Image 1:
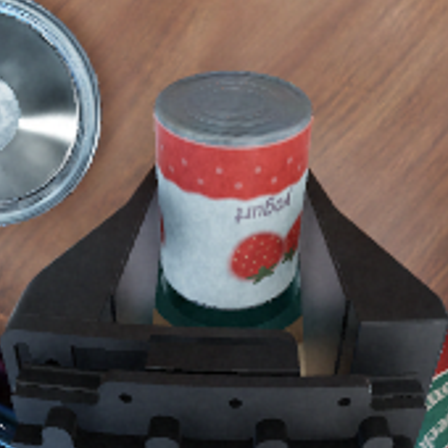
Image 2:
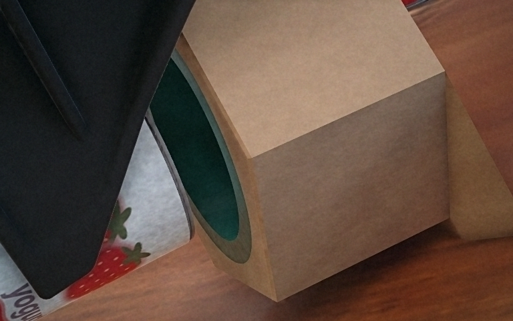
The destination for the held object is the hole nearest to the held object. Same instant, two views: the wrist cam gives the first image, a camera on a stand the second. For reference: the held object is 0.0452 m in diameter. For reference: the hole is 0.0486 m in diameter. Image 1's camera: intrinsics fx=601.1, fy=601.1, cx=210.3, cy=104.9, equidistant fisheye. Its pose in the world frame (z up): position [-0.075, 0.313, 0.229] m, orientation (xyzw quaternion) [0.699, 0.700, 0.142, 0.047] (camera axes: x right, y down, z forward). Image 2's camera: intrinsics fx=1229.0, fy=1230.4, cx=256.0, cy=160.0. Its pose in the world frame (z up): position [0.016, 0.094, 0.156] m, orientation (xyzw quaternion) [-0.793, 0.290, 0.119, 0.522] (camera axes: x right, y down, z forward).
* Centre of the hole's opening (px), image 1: (231, 275)
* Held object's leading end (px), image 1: (229, 263)
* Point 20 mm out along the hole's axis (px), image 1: (231, 234)
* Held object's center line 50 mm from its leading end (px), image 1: (232, 135)
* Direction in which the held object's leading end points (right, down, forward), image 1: [-0.01, 0.89, 0.45]
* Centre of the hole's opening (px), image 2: (187, 141)
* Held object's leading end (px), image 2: (147, 147)
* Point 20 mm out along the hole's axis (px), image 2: (106, 177)
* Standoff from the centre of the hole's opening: 9.2 mm
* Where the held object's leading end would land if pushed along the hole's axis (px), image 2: (185, 131)
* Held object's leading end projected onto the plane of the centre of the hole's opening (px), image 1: (229, 281)
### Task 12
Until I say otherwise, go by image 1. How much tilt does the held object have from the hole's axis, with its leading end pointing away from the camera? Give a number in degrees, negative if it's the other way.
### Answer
-3
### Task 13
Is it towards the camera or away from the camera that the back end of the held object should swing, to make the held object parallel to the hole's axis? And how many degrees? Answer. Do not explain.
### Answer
Towards, 3 deg
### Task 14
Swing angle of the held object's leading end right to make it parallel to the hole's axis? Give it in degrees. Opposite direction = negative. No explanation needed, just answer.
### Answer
1
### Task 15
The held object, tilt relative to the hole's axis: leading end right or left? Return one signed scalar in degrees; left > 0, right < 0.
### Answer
1
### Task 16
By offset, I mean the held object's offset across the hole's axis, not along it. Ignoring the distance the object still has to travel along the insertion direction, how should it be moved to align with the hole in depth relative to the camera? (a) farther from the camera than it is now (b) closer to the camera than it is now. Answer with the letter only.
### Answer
a
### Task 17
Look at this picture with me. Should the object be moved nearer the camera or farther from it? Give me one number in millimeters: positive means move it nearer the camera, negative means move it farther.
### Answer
-3.0 mm
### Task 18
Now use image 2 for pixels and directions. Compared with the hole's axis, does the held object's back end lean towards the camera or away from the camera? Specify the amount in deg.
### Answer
Away, 2 deg
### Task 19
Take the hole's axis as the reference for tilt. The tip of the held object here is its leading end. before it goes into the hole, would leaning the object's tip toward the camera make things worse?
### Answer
yes
